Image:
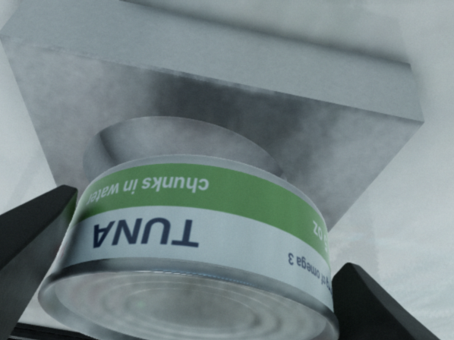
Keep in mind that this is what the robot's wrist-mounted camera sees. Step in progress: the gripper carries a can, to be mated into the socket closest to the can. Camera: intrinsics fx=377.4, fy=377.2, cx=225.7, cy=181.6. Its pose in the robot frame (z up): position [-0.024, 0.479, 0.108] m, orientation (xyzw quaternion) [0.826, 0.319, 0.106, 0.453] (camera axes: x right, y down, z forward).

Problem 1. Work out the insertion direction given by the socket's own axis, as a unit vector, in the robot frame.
[0.00, 0.00, -1.00]
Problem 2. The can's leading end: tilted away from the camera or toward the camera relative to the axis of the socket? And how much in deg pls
1 degree away
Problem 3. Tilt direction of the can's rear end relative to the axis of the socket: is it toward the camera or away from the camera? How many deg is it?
1 degree toward
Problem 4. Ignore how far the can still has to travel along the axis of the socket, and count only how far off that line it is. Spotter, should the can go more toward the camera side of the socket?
No
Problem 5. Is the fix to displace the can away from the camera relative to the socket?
Yes
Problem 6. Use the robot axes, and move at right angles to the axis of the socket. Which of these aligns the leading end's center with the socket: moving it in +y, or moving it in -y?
-y
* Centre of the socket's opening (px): (185, 189)
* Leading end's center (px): (204, 226)
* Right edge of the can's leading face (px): (315, 245)
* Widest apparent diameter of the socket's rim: 209 px
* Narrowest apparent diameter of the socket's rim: 114 px
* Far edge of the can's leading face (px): (193, 270)
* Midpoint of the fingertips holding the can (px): (216, 235)
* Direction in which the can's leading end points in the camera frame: [0.10, -0.80, 0.59]
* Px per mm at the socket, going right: 2.4
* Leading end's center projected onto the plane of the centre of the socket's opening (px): (213, 170)
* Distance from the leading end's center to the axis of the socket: 19.5 mm
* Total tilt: 2 degrees
